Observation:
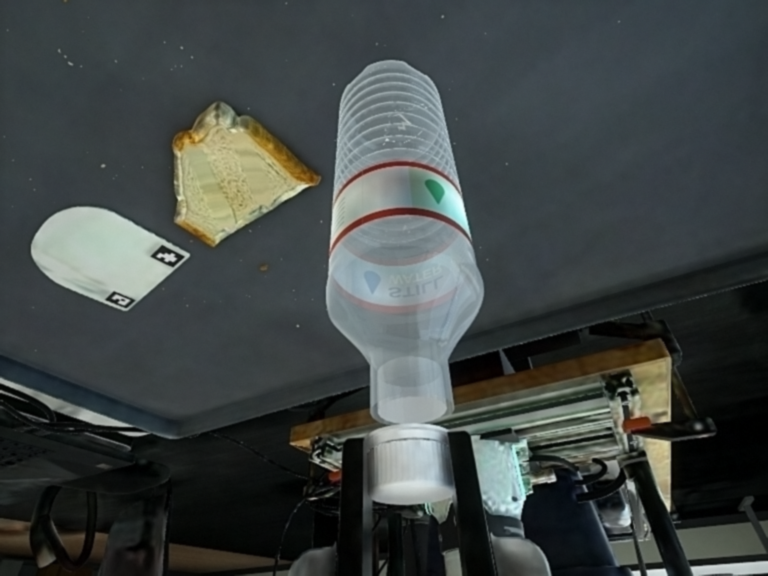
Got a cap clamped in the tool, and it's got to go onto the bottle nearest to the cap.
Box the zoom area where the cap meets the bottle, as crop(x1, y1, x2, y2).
crop(350, 370, 500, 520)
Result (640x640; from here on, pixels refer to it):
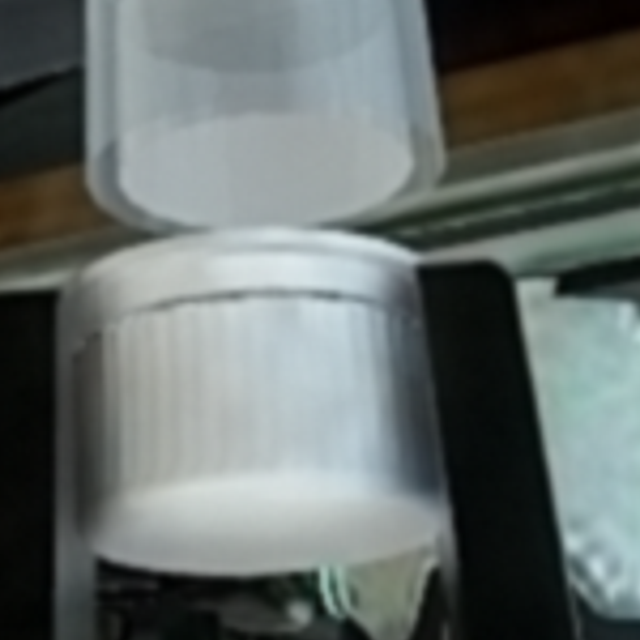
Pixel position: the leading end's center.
[248, 289]
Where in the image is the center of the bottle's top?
[265, 175]
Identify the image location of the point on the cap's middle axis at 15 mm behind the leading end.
[263, 514]
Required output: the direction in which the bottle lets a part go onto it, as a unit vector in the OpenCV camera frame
[-0.03, -0.78, 0.63]
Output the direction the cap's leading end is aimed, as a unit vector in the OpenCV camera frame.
[-0.03, -0.79, 0.61]
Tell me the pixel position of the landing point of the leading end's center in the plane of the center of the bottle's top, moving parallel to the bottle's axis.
[241, 177]
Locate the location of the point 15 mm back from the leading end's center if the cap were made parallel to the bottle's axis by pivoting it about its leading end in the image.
[262, 513]
